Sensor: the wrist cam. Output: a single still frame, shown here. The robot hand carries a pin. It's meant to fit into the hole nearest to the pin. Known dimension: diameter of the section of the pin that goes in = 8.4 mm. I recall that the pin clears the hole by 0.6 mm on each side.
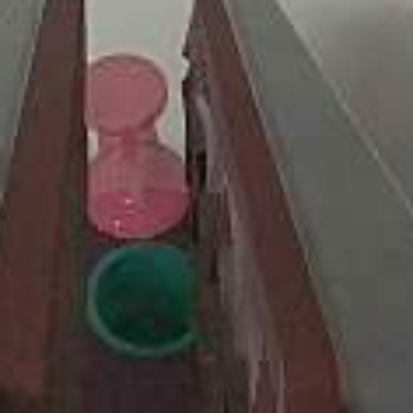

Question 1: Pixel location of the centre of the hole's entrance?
(148, 295)

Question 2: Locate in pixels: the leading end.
(148, 263)

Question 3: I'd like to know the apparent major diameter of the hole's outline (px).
108 px

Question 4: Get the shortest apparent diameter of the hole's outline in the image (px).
95 px

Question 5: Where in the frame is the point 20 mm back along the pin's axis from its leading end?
(124, 118)

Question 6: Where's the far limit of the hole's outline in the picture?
(147, 249)

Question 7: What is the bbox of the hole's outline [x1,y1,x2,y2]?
[94, 249, 202, 346]

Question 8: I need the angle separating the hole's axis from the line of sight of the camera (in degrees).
31°

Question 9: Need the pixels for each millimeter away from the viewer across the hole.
10.0

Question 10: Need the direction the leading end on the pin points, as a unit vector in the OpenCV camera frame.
[0.13, 0.72, 0.69]

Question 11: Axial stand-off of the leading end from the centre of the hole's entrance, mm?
1.2 mm

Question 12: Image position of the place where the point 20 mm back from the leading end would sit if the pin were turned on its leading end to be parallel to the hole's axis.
(145, 113)

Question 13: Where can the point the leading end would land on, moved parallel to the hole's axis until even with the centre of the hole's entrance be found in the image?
(148, 271)

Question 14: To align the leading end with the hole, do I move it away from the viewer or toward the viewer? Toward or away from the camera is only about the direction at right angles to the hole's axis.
Toward

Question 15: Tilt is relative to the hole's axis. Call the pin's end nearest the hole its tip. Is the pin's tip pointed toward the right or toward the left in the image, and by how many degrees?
Toward the right, 5°
